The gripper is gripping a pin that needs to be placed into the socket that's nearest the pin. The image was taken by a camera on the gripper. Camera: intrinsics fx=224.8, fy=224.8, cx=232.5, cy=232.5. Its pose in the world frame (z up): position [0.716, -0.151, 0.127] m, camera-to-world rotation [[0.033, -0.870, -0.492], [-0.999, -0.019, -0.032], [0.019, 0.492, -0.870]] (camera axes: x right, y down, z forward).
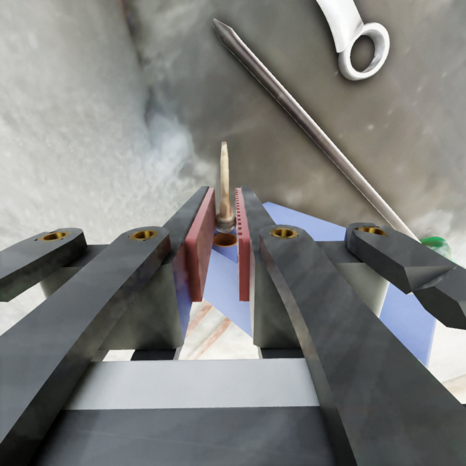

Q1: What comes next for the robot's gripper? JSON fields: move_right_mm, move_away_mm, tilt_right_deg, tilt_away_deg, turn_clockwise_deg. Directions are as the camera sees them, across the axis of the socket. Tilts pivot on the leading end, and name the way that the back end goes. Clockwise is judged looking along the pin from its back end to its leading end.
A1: {"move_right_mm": -0.2, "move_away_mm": -4.9, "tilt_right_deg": 2, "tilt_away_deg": 11, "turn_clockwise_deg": 0}
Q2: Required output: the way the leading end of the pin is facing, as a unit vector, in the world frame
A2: [-0.98, -0.03, -0.19]
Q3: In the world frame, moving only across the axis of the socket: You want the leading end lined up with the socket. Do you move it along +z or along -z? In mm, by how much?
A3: +z, 4.9 mm
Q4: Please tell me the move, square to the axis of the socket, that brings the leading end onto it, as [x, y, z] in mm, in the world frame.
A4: [0.0, 0.2, 4.9]
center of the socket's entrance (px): (225, 239)
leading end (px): (225, 229)
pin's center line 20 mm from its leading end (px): (225, 200)
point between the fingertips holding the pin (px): (225, 207)
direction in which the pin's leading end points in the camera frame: [-0.01, 0.76, 0.65]
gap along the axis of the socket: 3.9 mm
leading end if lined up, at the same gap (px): (225, 233)
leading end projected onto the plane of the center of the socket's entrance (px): (225, 235)
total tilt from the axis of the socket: 11°
